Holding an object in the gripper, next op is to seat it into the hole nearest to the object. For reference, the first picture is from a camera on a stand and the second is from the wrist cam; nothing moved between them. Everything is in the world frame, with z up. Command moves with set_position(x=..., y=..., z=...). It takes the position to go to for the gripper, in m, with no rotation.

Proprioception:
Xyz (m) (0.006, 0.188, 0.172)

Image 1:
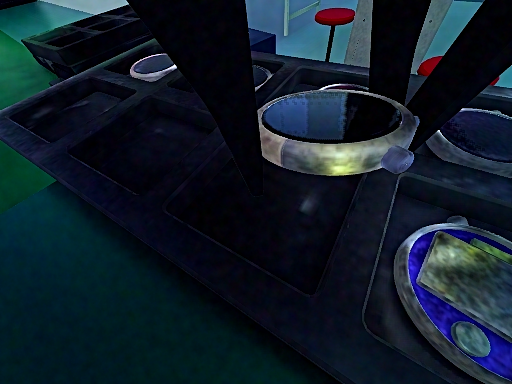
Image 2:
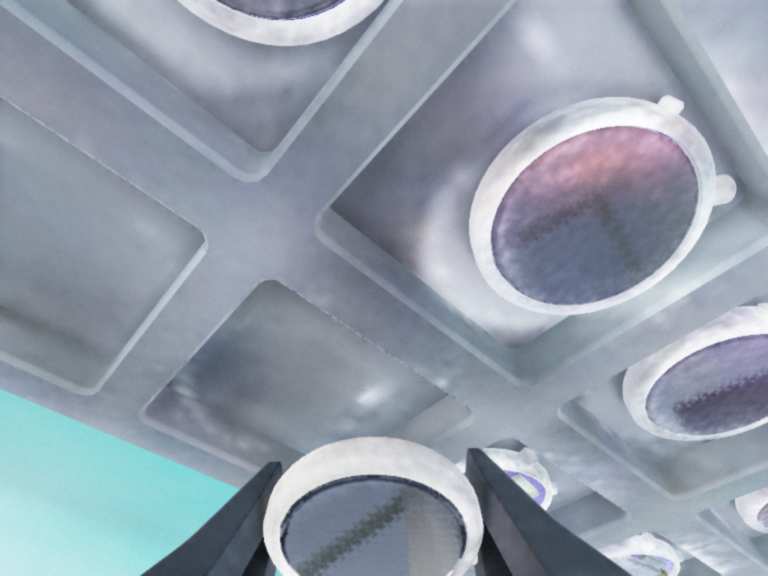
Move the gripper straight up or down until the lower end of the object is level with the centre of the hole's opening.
set_position(x=0.006, y=0.188, z=0.150)
